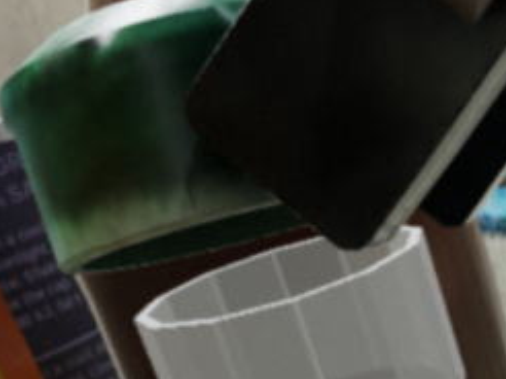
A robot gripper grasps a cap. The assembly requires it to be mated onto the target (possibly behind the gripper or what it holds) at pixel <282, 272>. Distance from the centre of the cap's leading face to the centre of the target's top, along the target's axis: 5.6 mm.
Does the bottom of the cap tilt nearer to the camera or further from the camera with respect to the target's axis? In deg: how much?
13 deg nearer
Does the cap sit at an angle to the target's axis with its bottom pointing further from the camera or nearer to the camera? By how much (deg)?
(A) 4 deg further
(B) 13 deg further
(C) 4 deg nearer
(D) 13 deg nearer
D
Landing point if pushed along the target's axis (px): (259, 278)
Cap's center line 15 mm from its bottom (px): (200, 99)
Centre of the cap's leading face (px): (243, 231)
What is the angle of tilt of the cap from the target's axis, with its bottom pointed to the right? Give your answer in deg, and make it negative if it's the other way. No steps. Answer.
-2
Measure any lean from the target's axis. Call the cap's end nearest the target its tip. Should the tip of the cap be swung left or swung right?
It should be swung right.
